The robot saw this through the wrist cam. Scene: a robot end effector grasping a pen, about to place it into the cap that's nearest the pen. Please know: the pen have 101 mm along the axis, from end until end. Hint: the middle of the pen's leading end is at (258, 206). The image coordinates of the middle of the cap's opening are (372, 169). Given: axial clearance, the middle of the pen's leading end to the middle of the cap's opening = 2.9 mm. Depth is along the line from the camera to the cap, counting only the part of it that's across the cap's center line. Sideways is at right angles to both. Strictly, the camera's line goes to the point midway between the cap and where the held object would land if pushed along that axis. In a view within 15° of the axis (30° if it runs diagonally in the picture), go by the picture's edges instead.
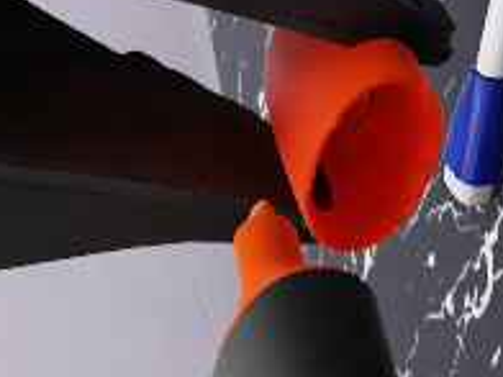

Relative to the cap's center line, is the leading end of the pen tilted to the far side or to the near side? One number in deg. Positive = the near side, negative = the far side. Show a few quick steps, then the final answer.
If it were straight, the pen would be seen about 36° from end-on
It's seen about 39° from end-on
Its rear end leans 39 - 36 = 3° to the far side, so its leading end points to the near side
=> +3
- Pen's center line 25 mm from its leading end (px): (287, 345)
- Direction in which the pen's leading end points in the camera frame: [-0.12, -0.75, 0.65]
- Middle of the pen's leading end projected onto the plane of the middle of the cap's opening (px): (253, 193)
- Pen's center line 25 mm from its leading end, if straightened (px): (302, 332)
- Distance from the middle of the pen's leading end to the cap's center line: 15.8 mm
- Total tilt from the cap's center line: 6°
